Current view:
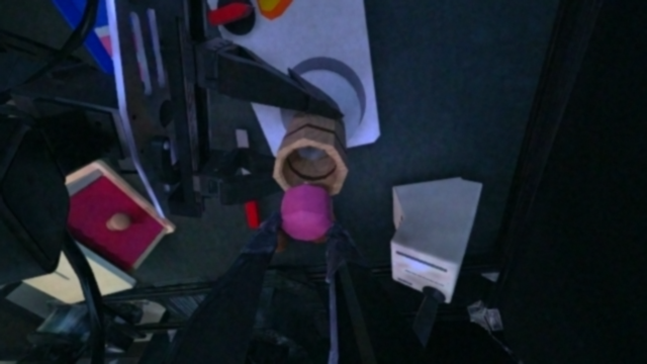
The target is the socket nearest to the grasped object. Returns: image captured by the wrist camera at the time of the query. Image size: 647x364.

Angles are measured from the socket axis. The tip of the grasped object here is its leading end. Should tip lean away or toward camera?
away

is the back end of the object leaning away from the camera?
yes

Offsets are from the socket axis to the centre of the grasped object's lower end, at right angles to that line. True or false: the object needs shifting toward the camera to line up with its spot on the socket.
True
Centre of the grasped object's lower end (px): (307, 193)
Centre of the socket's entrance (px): (310, 173)
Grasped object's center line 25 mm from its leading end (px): (305, 232)
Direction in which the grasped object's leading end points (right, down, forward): [0.01, -0.78, 0.63]
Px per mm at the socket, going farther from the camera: 1.4
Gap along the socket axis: 7.2 mm
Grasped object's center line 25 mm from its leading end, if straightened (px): (302, 224)
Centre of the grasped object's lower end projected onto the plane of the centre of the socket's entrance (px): (309, 186)
